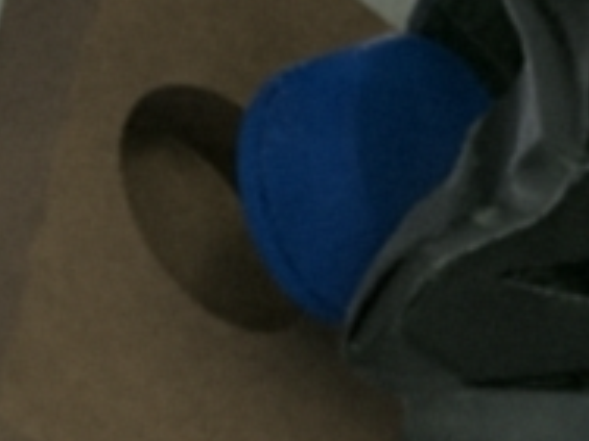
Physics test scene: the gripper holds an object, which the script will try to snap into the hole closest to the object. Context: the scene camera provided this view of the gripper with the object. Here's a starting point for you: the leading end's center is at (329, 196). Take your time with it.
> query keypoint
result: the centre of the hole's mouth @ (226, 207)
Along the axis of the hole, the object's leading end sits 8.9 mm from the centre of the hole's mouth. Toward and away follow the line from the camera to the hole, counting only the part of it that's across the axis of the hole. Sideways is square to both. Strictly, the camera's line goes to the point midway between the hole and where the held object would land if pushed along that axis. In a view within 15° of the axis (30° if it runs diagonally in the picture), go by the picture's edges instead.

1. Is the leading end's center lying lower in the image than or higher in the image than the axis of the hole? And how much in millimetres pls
lower, 5 mm
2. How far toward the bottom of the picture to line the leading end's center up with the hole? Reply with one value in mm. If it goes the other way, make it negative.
-5
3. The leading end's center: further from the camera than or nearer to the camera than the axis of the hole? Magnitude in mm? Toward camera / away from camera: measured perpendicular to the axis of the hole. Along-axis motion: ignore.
further, 5 mm
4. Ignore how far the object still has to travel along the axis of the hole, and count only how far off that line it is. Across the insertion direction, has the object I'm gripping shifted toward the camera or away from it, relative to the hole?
It has shifted away from the camera.
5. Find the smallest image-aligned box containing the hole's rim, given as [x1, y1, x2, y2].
[119, 84, 327, 332]
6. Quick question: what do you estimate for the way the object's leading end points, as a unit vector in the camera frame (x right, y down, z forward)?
[-0.76, 0.20, 0.61]
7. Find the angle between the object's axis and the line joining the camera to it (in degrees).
51.5 degrees
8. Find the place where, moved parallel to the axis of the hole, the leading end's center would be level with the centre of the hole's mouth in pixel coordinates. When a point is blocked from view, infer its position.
(274, 231)
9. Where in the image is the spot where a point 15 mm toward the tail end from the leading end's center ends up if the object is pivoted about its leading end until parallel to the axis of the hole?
(425, 134)
